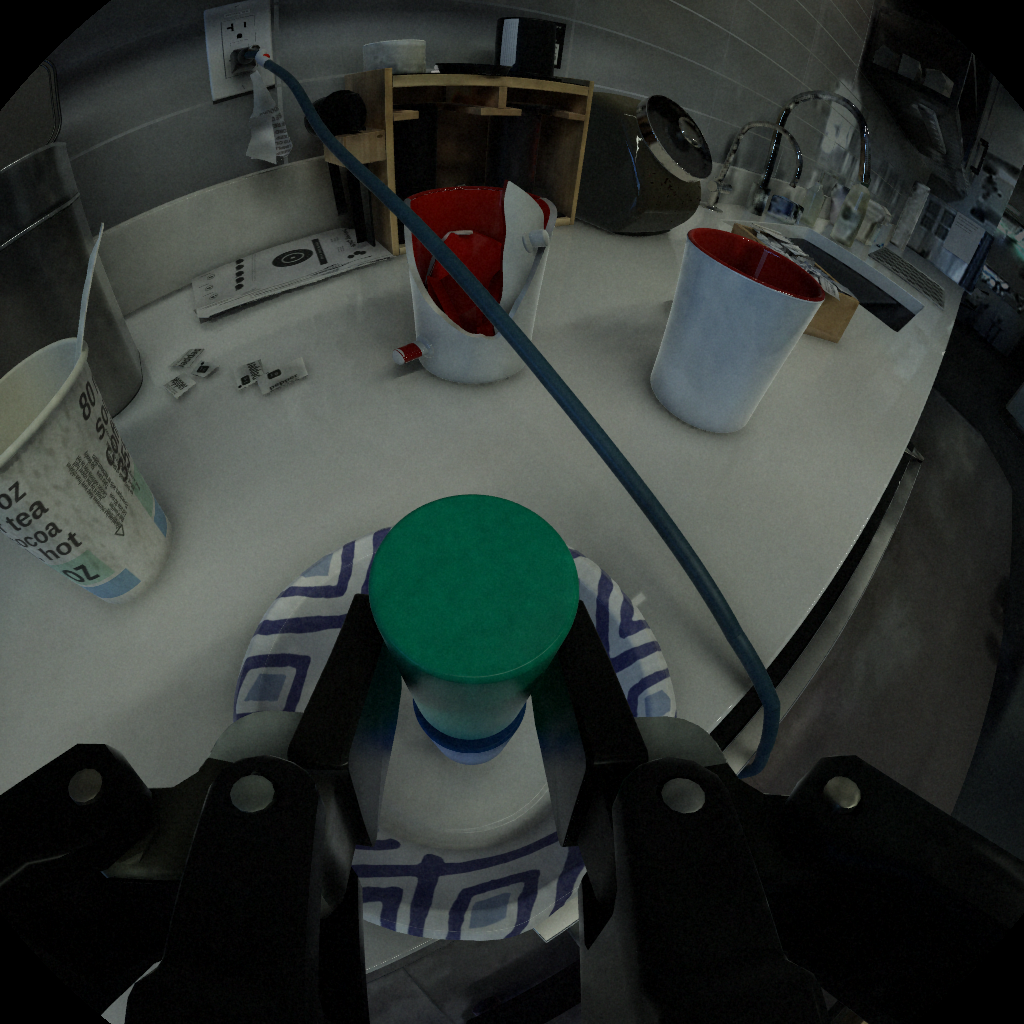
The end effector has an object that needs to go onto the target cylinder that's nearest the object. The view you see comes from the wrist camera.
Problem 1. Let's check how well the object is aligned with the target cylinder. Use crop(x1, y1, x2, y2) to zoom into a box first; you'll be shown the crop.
crop(310, 490, 630, 810)
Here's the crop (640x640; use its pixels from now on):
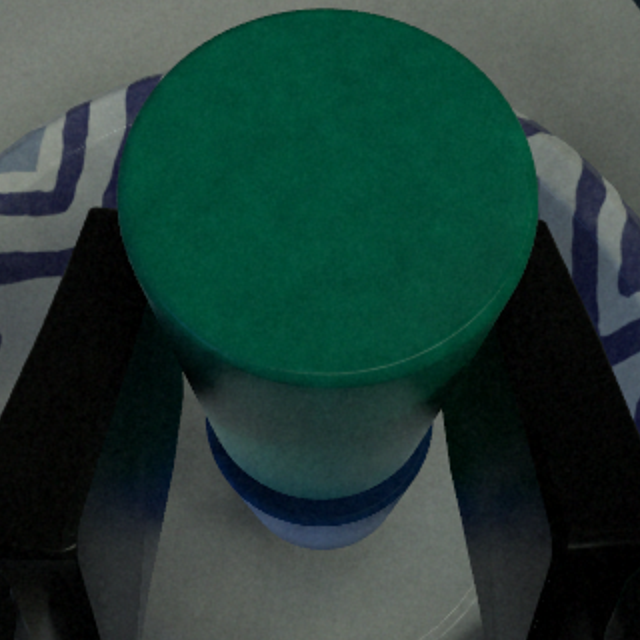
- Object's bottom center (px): (319, 391)
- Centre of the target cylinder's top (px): (319, 413)
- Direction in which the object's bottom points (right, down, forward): [-0.10, 0.58, 0.81]
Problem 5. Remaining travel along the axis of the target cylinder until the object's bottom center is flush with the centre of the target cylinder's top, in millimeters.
Hard to tell from nearly end-on: probably 0 to 10 mm. A look from the side would help.
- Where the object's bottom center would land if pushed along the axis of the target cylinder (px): (319, 394)
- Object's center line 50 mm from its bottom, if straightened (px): (316, 237)
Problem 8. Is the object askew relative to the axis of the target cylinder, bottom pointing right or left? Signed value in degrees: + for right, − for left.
-1
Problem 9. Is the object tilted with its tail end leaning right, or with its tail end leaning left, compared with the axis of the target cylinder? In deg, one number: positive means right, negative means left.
1
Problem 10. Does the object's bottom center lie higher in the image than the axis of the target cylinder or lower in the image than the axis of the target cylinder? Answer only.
Higher
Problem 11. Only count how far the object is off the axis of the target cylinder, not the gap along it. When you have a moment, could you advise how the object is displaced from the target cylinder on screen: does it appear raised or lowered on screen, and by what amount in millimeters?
Raised, 3 mm
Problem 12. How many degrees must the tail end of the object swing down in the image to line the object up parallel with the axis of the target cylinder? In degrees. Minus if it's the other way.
0
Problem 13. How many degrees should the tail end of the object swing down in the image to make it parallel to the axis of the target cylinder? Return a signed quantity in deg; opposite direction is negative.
0
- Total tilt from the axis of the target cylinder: 1 degree
